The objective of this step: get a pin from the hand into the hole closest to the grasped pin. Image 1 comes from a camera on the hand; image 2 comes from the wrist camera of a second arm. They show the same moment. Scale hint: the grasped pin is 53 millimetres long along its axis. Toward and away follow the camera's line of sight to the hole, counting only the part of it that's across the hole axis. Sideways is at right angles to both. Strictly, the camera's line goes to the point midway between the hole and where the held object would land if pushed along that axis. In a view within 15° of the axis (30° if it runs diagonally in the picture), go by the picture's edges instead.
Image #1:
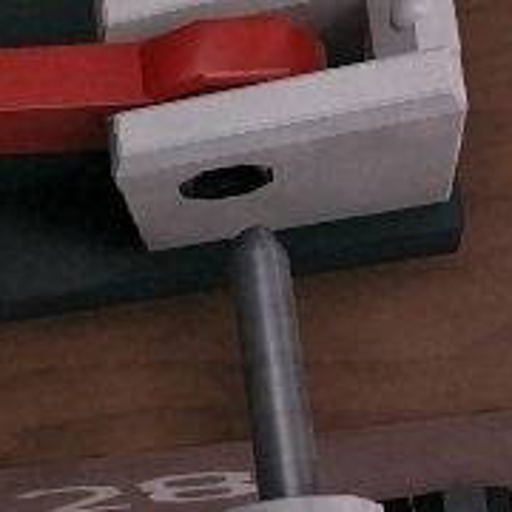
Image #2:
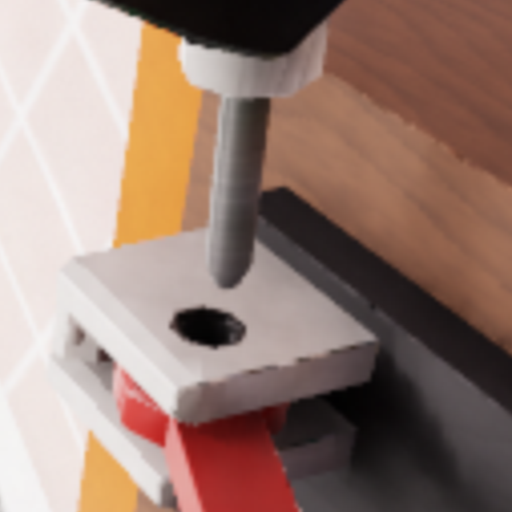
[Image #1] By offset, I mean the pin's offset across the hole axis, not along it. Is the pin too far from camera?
Yes
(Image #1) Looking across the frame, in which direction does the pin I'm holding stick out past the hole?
To the right.
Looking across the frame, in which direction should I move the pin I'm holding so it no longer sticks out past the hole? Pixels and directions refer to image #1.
To the left.
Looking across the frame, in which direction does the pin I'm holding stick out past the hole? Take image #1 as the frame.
To the right.
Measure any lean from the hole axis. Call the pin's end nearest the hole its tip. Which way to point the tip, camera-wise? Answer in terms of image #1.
Toward the camera.
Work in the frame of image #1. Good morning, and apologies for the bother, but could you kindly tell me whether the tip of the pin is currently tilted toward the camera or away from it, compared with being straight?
Away
